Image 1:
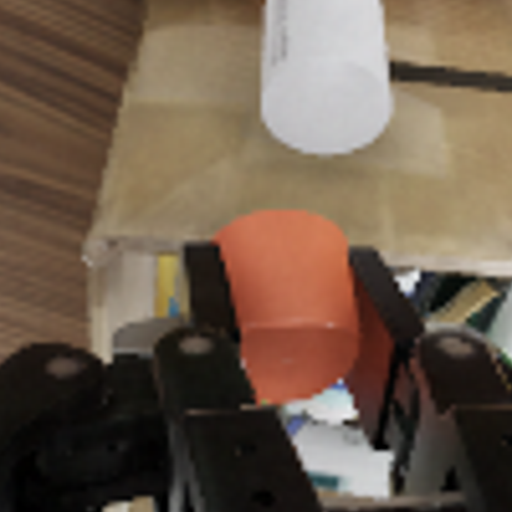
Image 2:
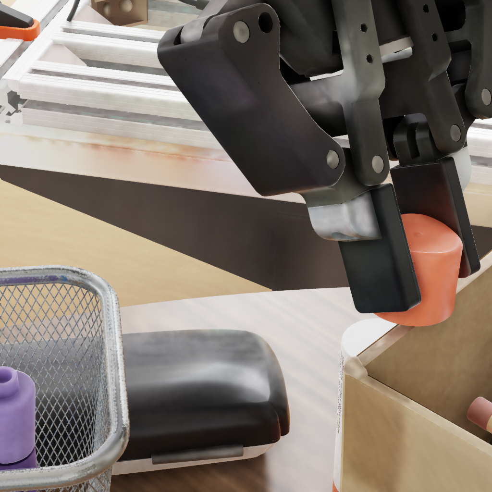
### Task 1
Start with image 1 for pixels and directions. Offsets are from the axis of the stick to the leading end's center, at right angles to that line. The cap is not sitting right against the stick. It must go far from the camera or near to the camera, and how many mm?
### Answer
Near to the camera, by 13.3 mm.

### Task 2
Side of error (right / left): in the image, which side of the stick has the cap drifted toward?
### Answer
Left

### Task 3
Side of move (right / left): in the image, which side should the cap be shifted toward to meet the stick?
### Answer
Right

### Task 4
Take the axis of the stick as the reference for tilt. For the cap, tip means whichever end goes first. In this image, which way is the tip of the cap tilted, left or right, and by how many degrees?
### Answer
Left, 6 degrees
